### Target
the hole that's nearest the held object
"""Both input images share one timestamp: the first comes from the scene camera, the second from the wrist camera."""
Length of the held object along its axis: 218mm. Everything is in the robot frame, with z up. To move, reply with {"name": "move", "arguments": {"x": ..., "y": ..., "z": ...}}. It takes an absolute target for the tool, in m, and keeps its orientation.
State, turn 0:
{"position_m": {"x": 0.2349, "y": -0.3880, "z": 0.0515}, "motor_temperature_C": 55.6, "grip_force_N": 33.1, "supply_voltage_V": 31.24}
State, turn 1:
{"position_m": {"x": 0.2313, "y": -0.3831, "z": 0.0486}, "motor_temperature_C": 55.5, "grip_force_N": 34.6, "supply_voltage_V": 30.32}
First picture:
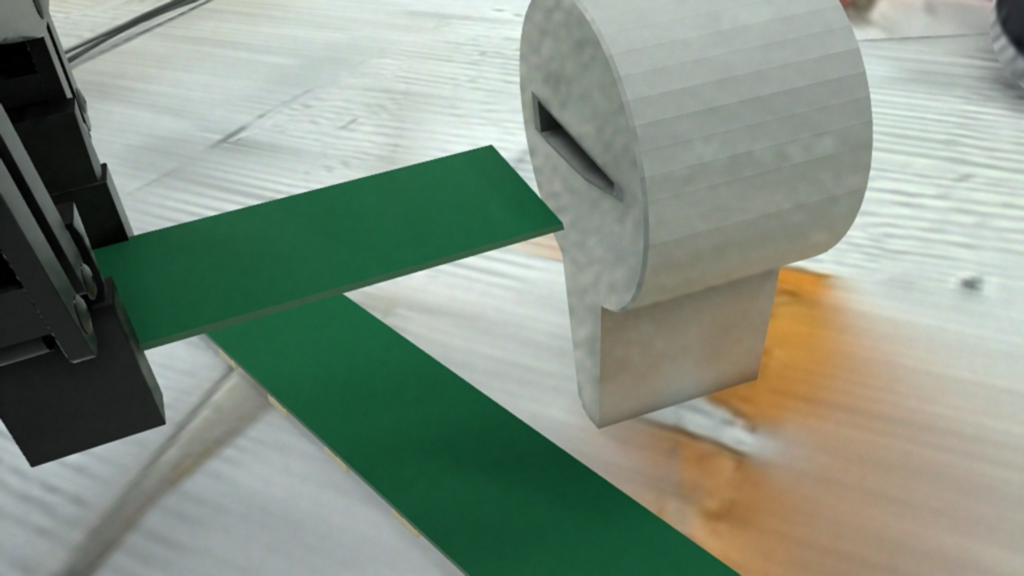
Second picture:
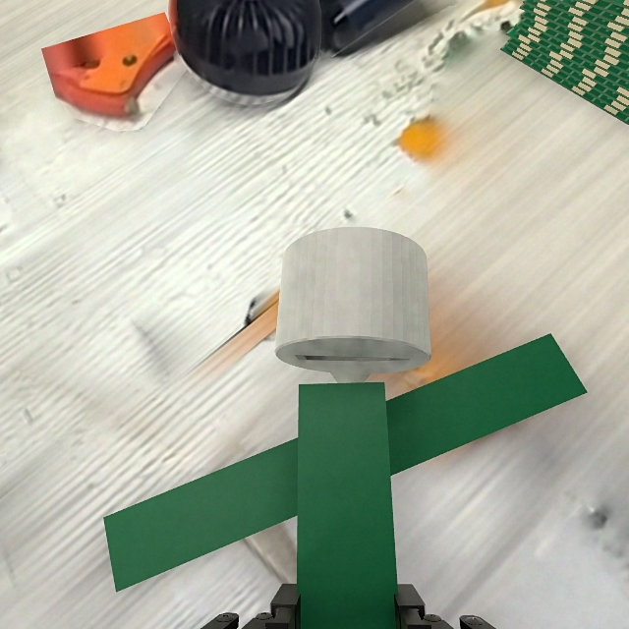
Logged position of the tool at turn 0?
{"x": 0.2349, "y": -0.3880, "z": 0.0515}
